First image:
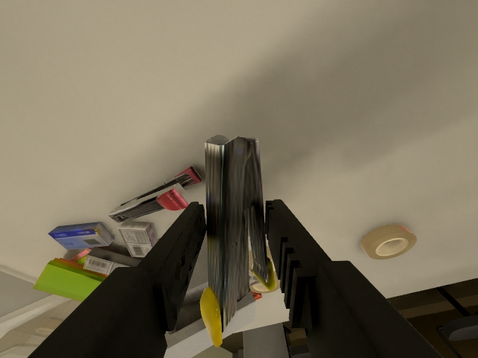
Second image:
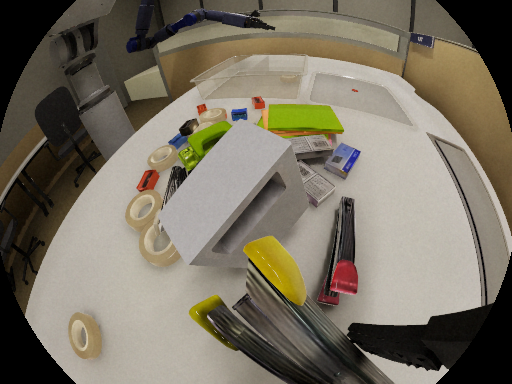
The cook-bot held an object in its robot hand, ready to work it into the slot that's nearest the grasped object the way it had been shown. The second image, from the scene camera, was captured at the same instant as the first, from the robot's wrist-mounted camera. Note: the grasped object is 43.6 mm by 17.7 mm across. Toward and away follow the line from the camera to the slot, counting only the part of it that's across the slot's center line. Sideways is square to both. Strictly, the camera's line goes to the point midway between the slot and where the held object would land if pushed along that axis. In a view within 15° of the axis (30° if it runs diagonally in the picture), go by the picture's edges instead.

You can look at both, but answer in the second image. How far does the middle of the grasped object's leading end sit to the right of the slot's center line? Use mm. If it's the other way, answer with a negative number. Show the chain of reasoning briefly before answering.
Leading end at (225, 277), slot at (251, 217)
Gap along the axis ≈ 15.6 mm
Pushed straight in, it lands at (201, 248)
Its miss has a component of 57.9 px left
Scale that way ≈ 2.36 px/mm
Offset = 57.9 / 2.36 = 24.5 mm
So: -24.5

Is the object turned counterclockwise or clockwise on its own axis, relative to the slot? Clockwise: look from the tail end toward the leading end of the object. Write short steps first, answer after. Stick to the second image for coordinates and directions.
Across its leading end, its midline runs from (198, 304) to (262, 235)
Matched to the slot, that would run from (190, 309) to (267, 235)
So it's rolled about 15° counterclockwise
So: Counterclockwise

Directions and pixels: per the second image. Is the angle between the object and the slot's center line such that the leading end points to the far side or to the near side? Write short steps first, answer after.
If it were straight, the object would be seen about 71° from end-on
It's seen about 80° from end-on
Its tail end leans 80 - 71 = 9° to the far side, so its leading end points to the near side
So: Near side

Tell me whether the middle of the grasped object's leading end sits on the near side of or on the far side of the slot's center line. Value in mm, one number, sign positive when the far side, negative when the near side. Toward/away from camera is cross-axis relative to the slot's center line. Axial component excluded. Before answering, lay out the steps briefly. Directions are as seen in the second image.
The second image: leading end at (225, 277), slot at (251, 217)
The first image: leading end at (240, 299), slot at (203, 299)
Let g be the gap along the axis, d the offset away from the second image's camera, and s the offset to the right in the second image
s ≈ -24.5 mm
In the second image it looks 7.5 mm out along the axis: 0.89 g + 0.44 d + 0.07 s = 7.5
In the first image it looks -11.4 mm out along the axis: 0.4 g + 0.84 d + 0.37 s = -11.4
Solving: g = 15.3 mm, d = -10.1 mm
So: -10.1

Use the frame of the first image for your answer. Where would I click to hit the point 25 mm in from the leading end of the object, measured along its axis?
(239, 269)

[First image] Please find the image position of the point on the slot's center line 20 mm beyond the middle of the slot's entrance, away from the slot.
(198, 284)

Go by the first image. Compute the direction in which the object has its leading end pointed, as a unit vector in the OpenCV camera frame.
[0.04, 0.93, 0.37]

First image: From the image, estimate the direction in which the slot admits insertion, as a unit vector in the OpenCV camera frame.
[0.04, 0.86, 0.51]

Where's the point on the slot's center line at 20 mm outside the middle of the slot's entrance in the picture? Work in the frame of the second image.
(284, 245)

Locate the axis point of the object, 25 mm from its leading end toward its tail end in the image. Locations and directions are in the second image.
(274, 327)

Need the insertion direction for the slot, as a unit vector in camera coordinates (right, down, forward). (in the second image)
[-0.68, -0.53, 0.51]

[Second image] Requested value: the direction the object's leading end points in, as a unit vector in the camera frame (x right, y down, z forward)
[-0.68, -0.62, 0.39]

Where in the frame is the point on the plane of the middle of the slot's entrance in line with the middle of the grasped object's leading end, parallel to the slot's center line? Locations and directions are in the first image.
(241, 310)

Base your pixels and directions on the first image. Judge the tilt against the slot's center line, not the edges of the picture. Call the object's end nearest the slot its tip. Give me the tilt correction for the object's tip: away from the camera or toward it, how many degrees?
Away from the camera, 8°
